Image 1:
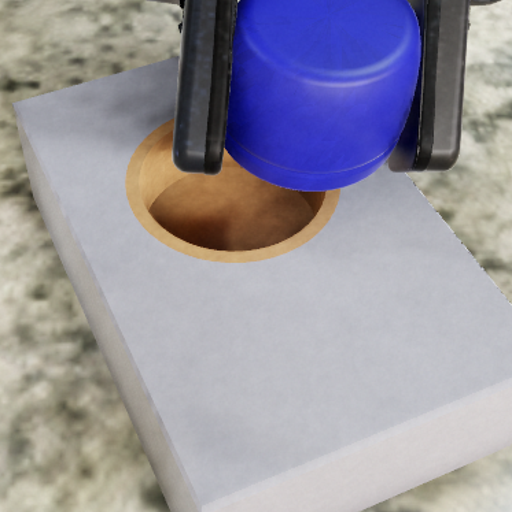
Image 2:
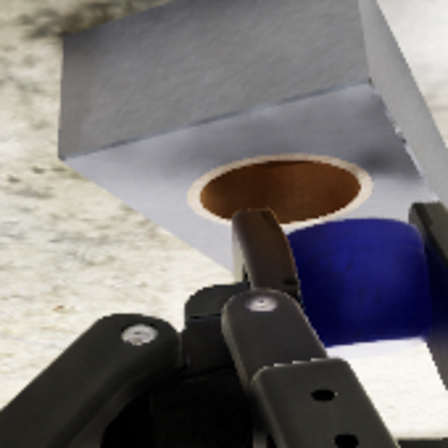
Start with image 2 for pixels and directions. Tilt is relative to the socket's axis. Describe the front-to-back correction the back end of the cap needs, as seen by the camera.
Leaning toward the camera
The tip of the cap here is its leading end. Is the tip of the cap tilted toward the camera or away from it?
toward
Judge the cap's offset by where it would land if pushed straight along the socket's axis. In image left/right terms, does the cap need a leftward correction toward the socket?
Yes
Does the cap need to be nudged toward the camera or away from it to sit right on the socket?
Away from it
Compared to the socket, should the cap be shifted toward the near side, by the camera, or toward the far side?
Toward the far side, 1.0 mm.
